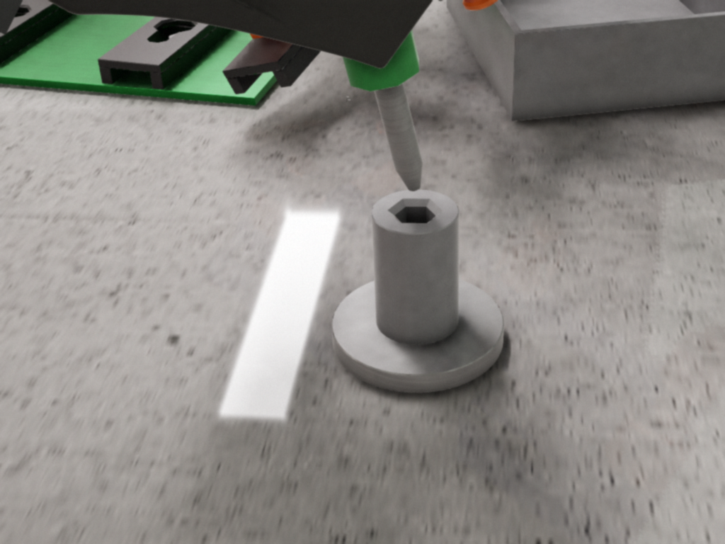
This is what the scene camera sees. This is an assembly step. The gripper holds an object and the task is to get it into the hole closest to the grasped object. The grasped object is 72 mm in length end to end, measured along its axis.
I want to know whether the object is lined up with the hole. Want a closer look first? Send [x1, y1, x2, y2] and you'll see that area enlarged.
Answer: [320, 60, 490, 230]
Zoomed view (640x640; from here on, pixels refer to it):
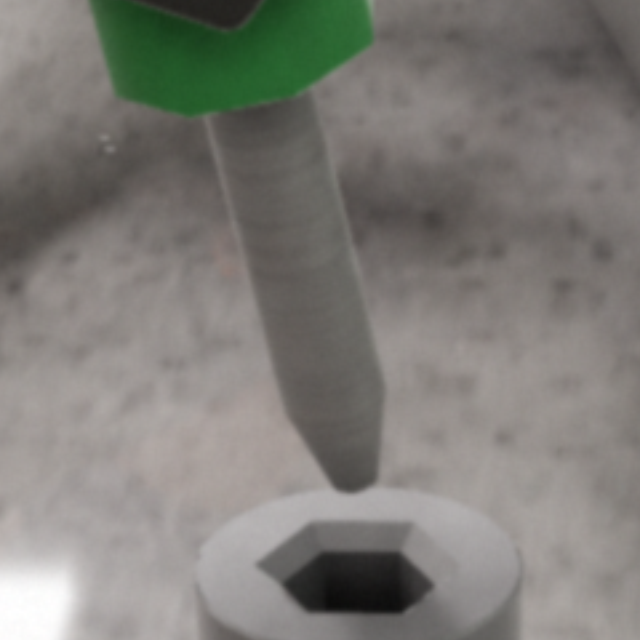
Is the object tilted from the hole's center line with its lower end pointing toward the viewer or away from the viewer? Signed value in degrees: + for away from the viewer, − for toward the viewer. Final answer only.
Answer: 2.9
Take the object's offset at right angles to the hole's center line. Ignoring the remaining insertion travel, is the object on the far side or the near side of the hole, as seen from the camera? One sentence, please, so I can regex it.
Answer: It is on the far side.
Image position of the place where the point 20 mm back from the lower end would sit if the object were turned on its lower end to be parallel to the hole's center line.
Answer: x=351, y=205
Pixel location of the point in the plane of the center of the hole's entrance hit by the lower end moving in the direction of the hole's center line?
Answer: x=358, y=561
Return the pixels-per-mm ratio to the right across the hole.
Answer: 15.1
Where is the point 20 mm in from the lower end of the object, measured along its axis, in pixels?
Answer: x=289, y=219
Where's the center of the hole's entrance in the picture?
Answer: x=357, y=566
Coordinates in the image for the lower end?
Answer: x=356, y=483
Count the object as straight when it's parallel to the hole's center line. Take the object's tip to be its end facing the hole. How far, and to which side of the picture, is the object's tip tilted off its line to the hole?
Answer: 11.2° to the right
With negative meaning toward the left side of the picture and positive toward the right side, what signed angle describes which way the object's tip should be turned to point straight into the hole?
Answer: -11.2°
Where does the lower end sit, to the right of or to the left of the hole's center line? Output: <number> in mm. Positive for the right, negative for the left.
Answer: 0
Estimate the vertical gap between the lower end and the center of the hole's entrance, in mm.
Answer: 6
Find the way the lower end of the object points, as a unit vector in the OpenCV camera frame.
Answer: [0.24, 0.78, 0.57]
